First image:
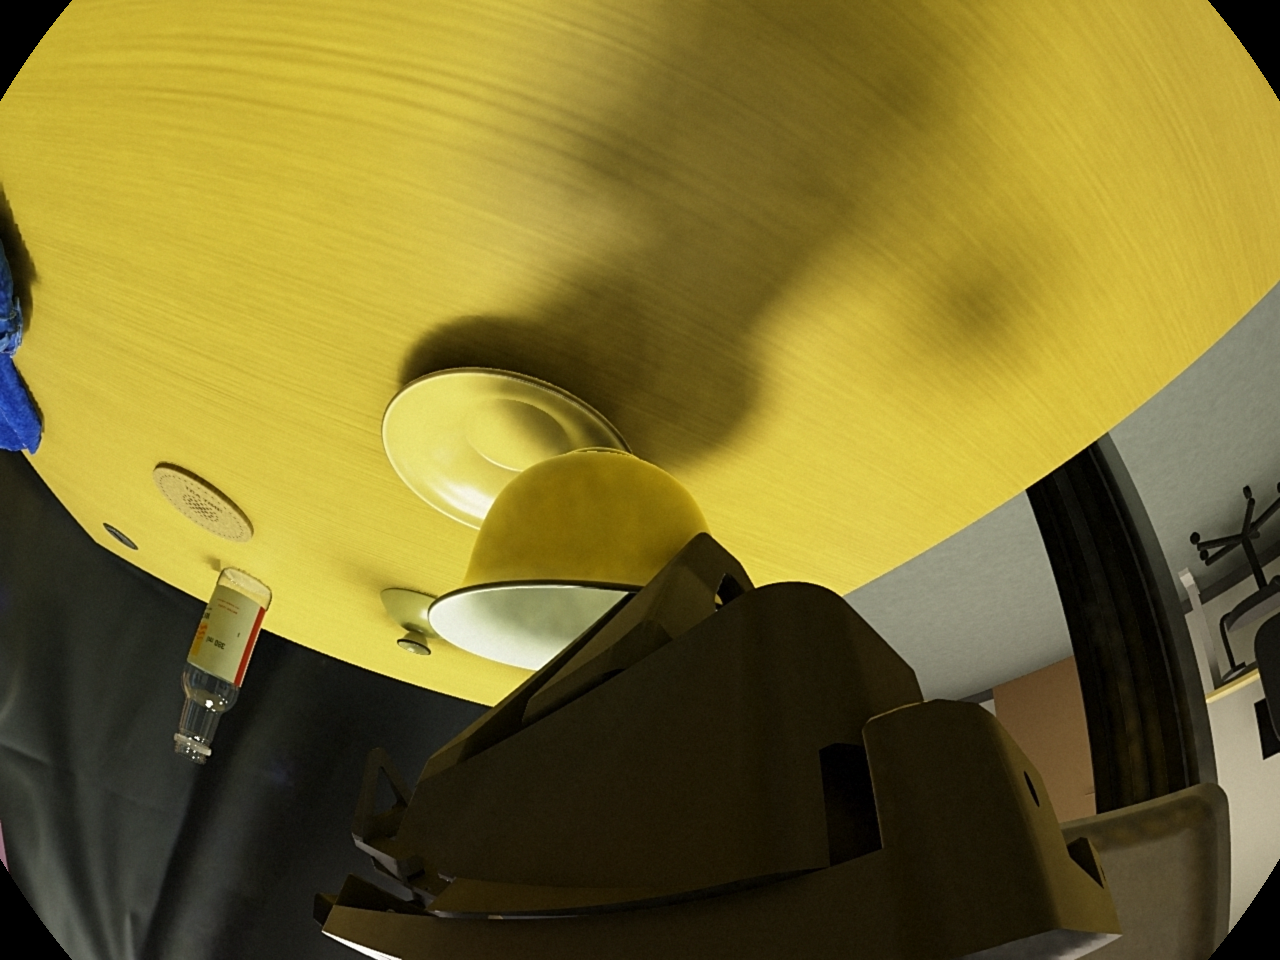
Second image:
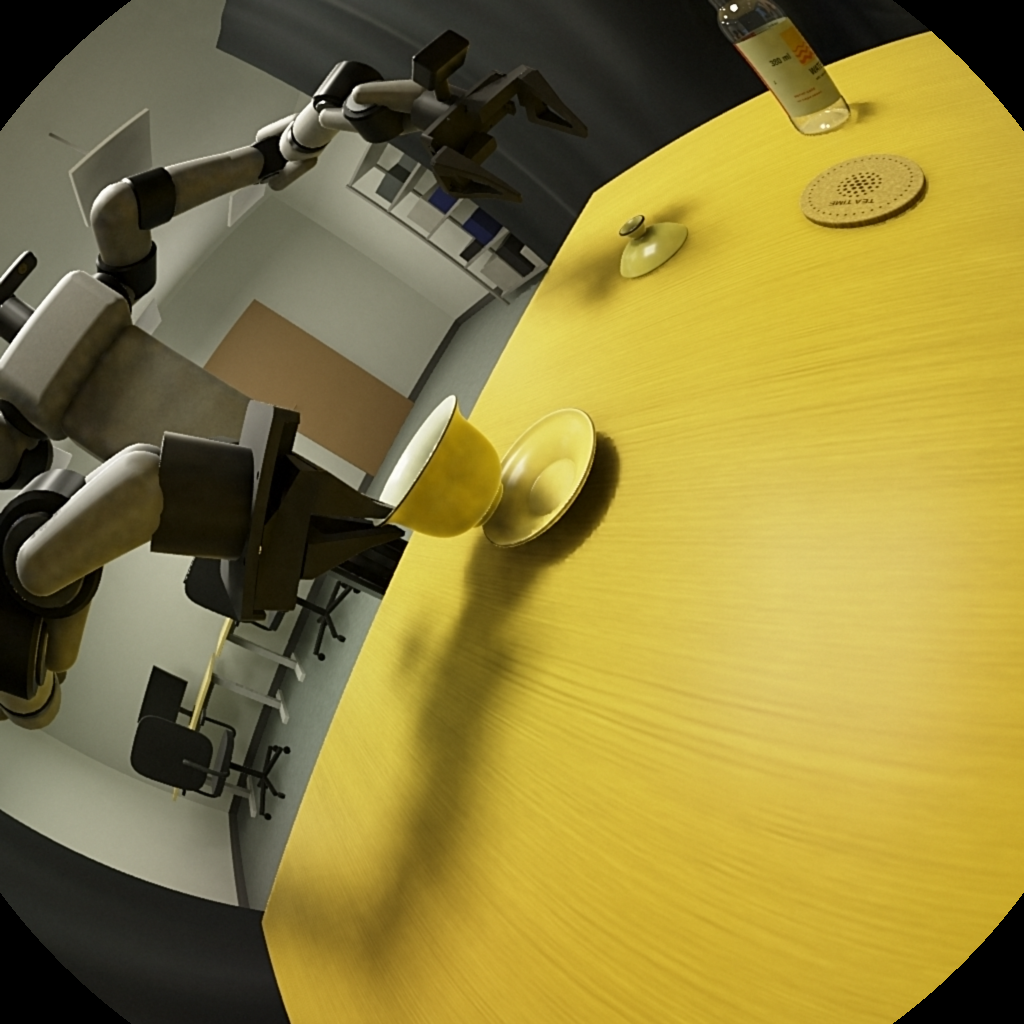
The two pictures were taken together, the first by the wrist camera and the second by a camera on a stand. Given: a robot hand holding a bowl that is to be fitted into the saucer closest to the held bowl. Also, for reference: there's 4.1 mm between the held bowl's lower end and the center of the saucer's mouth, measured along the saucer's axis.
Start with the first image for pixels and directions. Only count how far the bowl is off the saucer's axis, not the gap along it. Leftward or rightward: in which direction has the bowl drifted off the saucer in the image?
Rightward

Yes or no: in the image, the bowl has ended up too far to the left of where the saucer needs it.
No

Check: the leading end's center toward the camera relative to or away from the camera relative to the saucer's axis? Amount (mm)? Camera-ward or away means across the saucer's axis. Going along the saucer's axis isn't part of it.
Toward, 17.2 mm

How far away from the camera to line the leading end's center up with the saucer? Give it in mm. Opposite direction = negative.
+17.2

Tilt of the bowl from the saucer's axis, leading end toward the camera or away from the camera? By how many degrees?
Toward, 2 degrees

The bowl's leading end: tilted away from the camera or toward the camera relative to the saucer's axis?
Toward

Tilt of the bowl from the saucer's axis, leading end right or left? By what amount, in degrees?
Left, 6 degrees

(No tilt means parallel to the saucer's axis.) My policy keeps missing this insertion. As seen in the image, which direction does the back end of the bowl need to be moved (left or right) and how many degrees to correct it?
Left, 6 degrees
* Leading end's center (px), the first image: (601, 477)
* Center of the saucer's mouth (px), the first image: (504, 473)
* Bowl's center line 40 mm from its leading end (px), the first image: (594, 592)
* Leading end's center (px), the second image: (487, 505)
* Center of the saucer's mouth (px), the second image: (532, 473)
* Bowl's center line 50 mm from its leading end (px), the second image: (419, 464)
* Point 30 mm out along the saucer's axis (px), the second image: (494, 446)
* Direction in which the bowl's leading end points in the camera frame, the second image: [0.79, 0.47, 0.39]
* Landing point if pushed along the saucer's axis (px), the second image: (492, 508)
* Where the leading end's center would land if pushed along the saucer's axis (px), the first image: (602, 467)
